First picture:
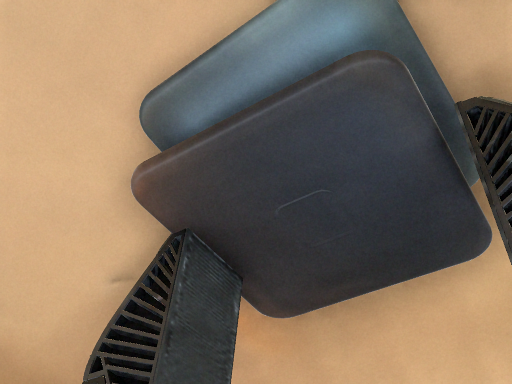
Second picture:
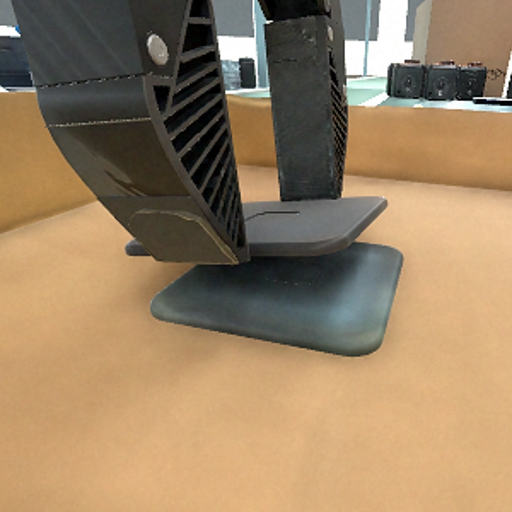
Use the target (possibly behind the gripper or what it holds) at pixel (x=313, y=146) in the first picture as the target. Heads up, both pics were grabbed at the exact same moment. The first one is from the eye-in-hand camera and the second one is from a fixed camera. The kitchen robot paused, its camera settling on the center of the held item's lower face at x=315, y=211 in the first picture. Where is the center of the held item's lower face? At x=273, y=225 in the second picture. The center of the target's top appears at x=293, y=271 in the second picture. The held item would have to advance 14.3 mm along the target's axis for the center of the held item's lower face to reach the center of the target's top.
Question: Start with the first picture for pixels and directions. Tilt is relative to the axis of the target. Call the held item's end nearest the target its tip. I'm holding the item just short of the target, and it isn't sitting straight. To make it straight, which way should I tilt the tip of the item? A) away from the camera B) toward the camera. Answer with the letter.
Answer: A
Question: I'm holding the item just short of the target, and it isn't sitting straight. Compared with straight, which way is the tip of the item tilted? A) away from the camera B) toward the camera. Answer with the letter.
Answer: B
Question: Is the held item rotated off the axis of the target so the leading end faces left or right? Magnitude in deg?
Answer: Right, 1°
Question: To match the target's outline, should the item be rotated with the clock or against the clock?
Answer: against
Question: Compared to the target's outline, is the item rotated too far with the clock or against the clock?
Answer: with
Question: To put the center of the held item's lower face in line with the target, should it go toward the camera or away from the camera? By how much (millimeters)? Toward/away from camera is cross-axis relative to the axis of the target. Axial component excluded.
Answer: Toward, 11.9 mm
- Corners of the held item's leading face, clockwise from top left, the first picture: x=115, y=175, x=389, y=33, x=500, y=244, x=271, y=318
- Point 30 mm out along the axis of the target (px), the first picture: x=318, y=208
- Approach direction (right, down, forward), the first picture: [0.05, -0.54, 0.84]
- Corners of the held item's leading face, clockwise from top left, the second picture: x=111, y=256, x=238, y=208, x=392, y=201, x=338, y=256
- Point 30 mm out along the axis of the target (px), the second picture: x=292, y=190
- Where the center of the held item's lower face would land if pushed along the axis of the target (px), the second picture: x=274, y=260
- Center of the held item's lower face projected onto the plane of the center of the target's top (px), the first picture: x=313, y=182
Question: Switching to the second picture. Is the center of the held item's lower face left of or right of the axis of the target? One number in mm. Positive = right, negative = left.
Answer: -6.9
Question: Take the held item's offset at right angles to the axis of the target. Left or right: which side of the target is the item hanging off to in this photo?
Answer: left
